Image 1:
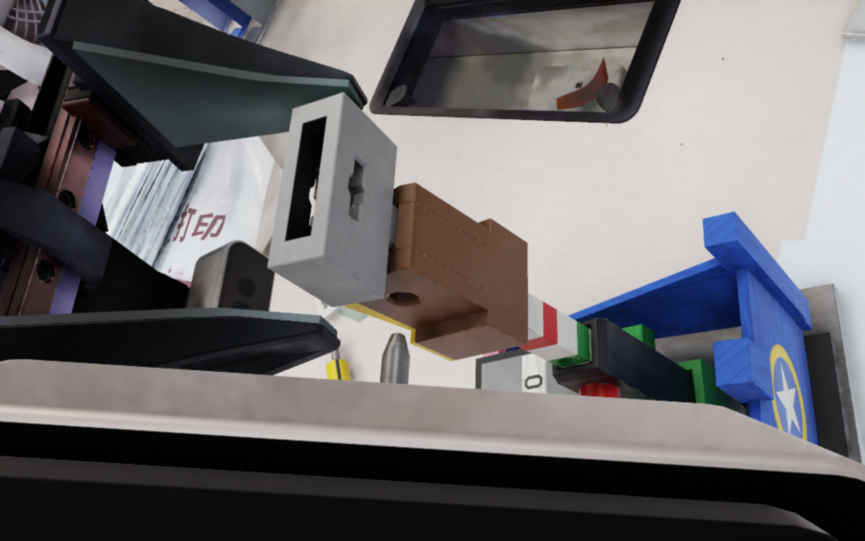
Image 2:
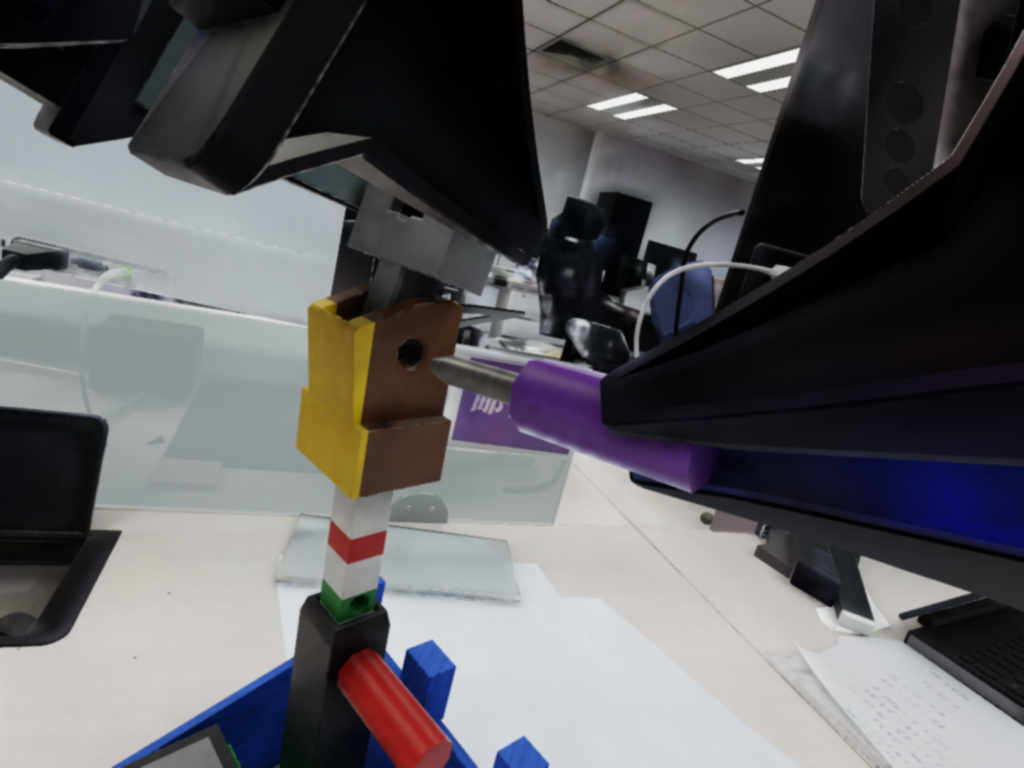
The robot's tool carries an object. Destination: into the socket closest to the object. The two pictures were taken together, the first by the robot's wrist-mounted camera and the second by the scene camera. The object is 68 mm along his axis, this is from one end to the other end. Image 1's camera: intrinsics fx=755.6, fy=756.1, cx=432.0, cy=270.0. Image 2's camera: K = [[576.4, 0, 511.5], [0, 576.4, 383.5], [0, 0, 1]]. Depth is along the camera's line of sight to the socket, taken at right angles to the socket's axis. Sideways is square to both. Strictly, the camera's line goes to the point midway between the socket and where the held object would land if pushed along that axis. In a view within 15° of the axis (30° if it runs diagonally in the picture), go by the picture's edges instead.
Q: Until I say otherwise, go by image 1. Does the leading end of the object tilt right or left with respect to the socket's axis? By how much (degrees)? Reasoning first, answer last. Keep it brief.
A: Leading end at (397, 335)
10 mm back along its center line: (394, 371)
If it were straight, that would be at (395, 373)
The difference has a component of 0.3 px left
At about 4.05 px/mm, that's 0.3 / 4.05 = 0.1 mm
Its rear end leans asin(0.1 / 10) = 1° that way, so its leading end points right
Answer: Right, 1°

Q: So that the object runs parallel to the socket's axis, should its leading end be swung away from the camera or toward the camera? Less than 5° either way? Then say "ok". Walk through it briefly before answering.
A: If it were straight, the object would be seen about 70° from end-on
It's seen about 62° from end-on
Its rear end leans 70 - 62 = 8° toward the camera, so its leading end points away from the camera
Answer: Toward

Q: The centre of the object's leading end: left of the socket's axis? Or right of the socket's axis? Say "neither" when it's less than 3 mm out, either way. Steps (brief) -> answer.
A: Leading end at (397, 335), socket at (403, 298)
Gap along the axis ≈ 10.1 mm
Pushed straight in, it lands at (400, 298)
Its miss has a component of 2.7 px left
Scale that way ≈ 3.86 px/mm
Offset = 2.7 / 3.86 = 0.7 mm
Answer: neither

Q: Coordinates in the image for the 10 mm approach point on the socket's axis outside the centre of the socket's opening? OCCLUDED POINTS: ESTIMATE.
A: (400, 335)

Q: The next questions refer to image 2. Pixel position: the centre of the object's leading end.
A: (434, 364)

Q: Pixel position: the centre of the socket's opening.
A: (412, 353)

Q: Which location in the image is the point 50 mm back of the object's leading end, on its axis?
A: (616, 420)

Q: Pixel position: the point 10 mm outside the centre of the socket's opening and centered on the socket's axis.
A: (435, 366)

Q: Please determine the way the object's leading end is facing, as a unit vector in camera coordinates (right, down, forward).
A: [-0.76, -0.23, 0.60]

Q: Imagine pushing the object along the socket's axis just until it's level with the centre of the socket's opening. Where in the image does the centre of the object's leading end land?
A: (410, 352)
